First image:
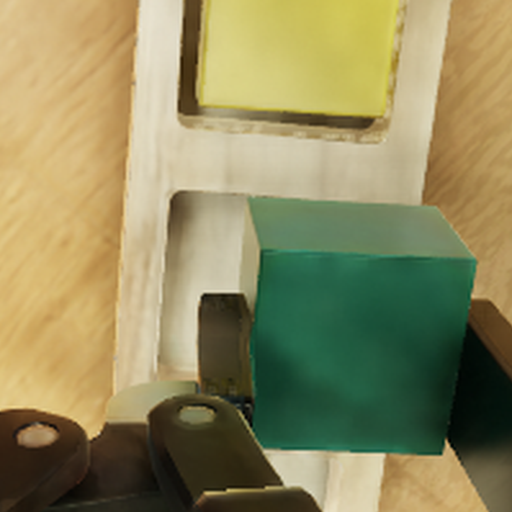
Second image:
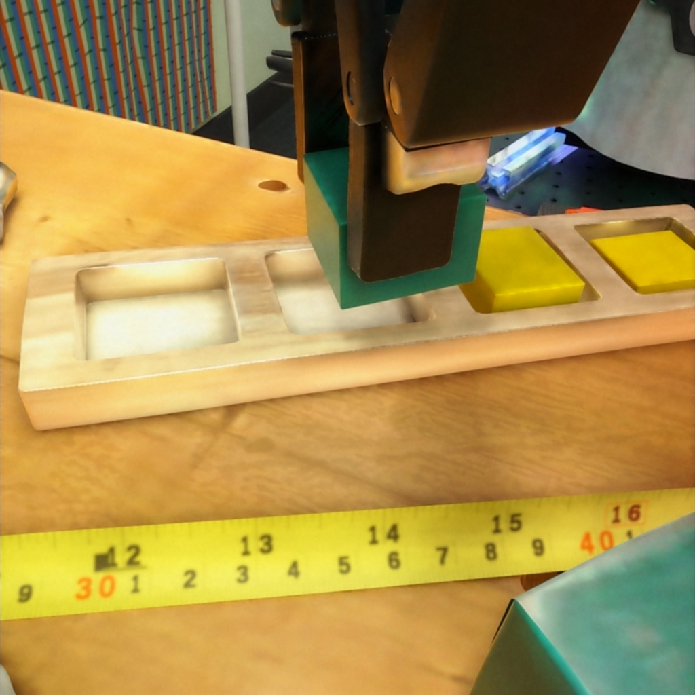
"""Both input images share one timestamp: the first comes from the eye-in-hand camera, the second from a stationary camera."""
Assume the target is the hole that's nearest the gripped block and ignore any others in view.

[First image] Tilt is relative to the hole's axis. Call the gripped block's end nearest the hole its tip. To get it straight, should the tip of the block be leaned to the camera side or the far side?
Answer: Lean it 6.6° to the far side.
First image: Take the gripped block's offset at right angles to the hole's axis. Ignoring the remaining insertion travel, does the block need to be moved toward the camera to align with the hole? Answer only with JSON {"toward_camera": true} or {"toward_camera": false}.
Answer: {"toward_camera": false}
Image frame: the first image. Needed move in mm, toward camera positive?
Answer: -2 mm
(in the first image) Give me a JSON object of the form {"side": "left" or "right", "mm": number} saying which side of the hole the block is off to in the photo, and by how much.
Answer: {"side": "right", "mm": 12}
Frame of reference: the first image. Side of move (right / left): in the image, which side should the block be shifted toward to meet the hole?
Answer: Left
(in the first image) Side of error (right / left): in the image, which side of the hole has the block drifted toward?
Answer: Right
